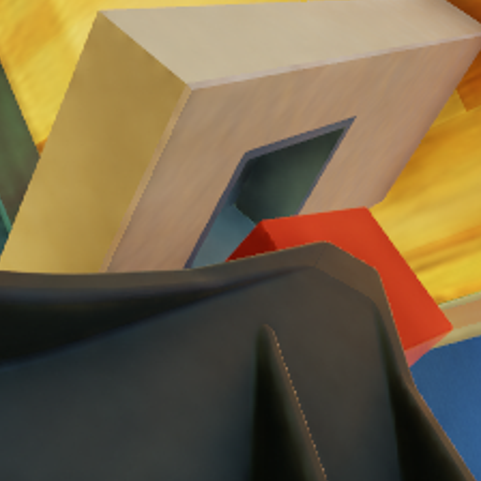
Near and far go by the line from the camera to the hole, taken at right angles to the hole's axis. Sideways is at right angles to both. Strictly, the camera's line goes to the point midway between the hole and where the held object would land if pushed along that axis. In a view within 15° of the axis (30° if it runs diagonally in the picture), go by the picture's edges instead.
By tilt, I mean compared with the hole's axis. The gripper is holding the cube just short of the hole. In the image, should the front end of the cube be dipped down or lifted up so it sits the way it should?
down

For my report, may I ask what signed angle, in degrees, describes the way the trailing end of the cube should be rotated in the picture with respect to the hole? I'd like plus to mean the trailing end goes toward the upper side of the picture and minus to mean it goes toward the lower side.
+14.4°

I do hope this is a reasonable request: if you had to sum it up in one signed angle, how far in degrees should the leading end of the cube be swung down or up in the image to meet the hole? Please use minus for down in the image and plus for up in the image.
-14.4°

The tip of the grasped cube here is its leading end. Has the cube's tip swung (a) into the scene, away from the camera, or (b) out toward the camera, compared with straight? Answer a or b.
a

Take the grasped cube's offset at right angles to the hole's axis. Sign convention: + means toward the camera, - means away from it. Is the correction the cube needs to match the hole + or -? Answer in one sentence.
The correction is -.

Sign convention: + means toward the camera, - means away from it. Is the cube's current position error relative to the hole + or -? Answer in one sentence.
The error is +.

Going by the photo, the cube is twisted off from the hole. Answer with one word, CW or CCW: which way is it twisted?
CW

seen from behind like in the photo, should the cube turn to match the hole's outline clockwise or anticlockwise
anticlockwise

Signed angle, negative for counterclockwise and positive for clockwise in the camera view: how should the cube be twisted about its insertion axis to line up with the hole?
-2.4°

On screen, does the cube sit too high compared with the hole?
No
